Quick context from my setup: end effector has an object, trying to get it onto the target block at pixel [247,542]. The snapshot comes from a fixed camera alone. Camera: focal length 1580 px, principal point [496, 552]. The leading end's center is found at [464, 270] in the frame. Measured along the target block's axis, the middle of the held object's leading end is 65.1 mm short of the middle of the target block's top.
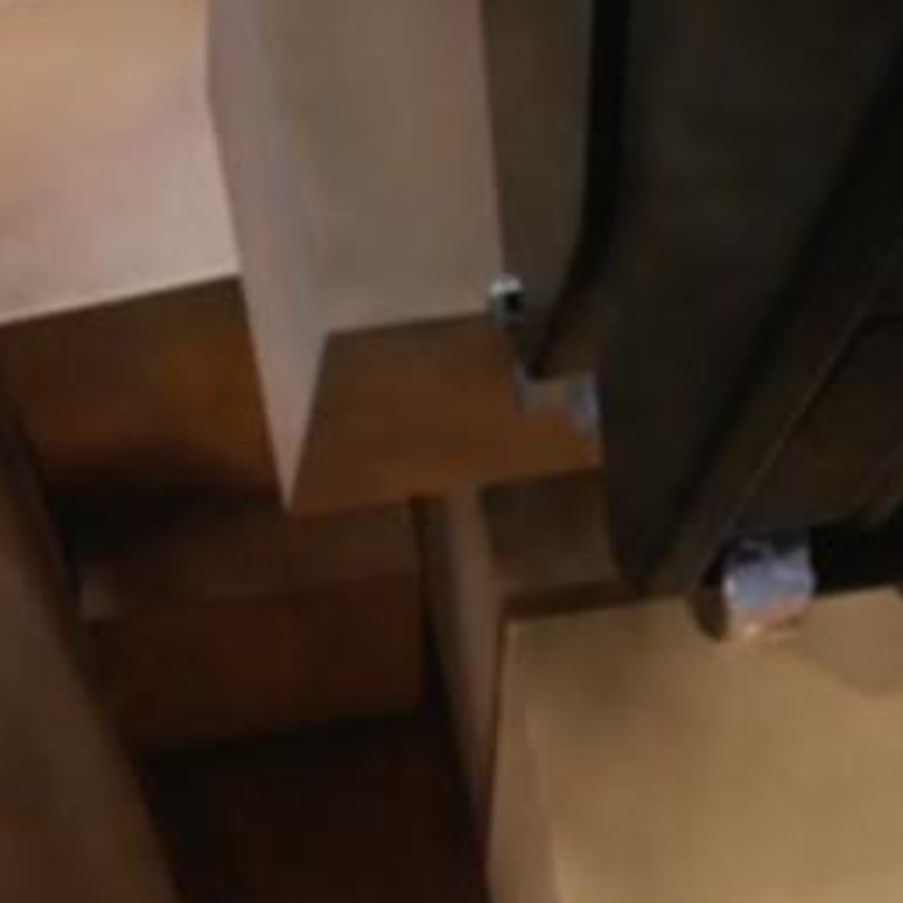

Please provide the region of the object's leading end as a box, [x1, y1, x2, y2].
[203, 53, 723, 518]

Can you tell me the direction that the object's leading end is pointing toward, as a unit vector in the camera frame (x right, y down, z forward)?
[-0.21, 0.27, 0.94]

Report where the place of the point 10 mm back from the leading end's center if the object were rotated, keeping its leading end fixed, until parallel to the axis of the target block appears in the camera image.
[465, 217]

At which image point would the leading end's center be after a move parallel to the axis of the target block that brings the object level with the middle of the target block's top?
[459, 523]

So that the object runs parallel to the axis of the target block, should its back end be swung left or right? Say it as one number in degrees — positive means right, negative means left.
-9

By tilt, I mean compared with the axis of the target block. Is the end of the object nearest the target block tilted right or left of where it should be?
left

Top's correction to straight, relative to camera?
14° away from the camera.

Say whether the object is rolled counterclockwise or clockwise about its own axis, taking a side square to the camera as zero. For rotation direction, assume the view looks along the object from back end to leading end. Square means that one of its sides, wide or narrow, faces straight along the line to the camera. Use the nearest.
Counterclockwise
